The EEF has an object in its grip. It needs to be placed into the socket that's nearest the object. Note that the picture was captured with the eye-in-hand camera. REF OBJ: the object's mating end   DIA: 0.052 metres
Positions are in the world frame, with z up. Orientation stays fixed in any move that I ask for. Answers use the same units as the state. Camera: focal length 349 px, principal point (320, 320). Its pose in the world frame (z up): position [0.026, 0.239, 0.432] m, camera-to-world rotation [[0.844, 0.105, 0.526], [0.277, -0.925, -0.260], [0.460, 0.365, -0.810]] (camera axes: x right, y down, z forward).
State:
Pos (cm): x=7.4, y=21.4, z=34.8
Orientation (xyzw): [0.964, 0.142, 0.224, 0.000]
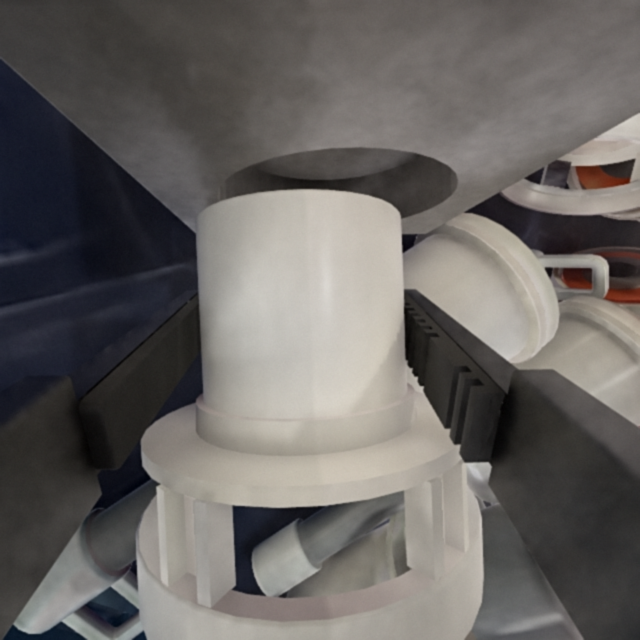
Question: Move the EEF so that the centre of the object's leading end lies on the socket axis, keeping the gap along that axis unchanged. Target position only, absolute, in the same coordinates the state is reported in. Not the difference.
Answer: x=8.0, y=21.8, z=35.5

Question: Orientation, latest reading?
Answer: [0.964, 0.142, 0.224, 0.000]
